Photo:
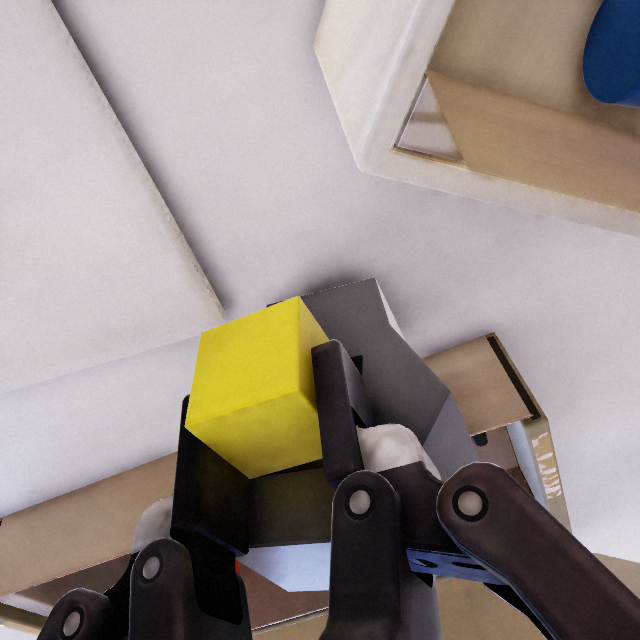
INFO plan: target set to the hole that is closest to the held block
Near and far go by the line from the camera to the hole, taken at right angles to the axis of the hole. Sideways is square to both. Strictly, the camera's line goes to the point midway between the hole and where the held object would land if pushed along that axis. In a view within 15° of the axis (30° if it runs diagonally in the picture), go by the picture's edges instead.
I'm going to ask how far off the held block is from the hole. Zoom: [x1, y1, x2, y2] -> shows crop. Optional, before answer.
[180, 320, 400, 540]
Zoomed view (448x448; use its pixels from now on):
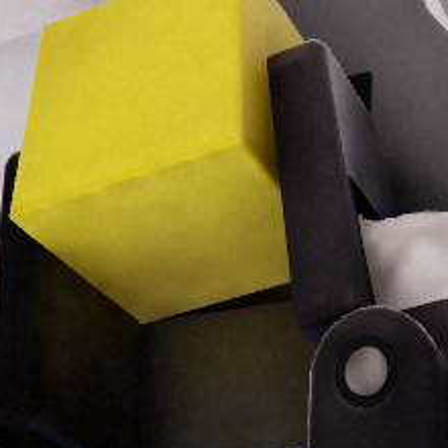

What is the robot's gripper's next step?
Twist the held block 7° clockwise, as seen from its rear end. Shift the held block 2.1 mm right. Then push it straight in.

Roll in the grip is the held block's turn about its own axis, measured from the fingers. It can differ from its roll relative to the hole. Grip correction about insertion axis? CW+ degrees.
-5°

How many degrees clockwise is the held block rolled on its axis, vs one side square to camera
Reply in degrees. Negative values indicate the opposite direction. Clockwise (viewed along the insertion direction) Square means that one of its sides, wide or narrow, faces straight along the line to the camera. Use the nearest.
34

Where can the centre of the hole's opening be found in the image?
[256, 192]

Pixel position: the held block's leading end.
[240, 198]

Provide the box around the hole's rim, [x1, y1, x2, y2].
[130, 71, 372, 323]

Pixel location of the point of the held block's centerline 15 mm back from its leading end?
[188, 139]

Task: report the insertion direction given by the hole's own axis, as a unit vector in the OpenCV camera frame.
[0.40, 0.62, 0.67]

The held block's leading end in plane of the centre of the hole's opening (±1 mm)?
Yes

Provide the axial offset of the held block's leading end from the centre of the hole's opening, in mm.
1.0

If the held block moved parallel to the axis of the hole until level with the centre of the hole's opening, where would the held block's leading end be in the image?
[243, 202]
